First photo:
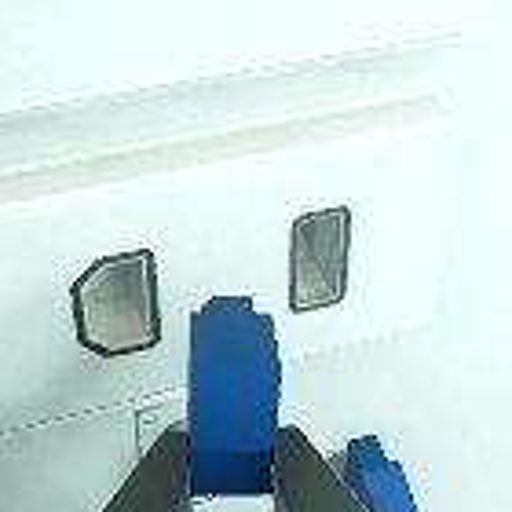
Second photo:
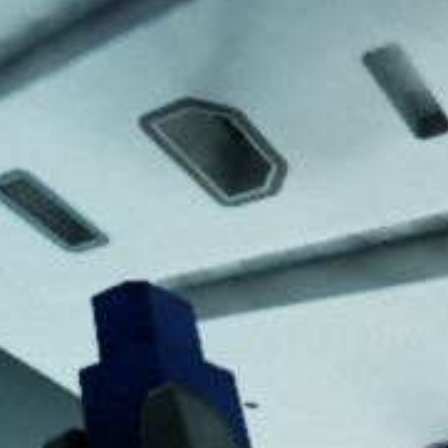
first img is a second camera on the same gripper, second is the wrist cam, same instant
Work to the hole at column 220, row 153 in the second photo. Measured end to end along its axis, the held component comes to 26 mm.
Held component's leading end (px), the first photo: [224, 341]
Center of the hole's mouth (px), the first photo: [116, 307]
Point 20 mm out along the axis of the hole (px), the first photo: [147, 389]
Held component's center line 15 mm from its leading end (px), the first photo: [229, 391]
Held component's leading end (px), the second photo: [147, 302]
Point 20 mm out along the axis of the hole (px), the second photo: [198, 272]
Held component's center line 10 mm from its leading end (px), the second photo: [159, 369]
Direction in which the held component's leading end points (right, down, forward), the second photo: [-0.15, -0.82, 0.55]
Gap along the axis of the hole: 19 mm
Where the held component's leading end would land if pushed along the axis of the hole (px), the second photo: [171, 197]
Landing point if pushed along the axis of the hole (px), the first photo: [190, 267]

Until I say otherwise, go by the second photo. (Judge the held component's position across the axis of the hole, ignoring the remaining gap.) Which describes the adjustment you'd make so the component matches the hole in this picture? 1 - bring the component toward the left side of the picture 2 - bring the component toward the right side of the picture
2

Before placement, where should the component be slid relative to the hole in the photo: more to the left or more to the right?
It should be slid more to the right.

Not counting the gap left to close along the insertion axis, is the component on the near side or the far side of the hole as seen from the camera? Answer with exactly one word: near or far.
far

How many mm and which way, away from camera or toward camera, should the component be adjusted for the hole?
13 mm toward the camera.

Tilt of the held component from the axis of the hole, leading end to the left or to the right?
Left

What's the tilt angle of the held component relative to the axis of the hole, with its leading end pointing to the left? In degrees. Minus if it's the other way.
21.4

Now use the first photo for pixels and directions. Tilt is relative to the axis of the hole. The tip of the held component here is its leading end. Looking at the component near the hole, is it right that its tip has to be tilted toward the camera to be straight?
Yes
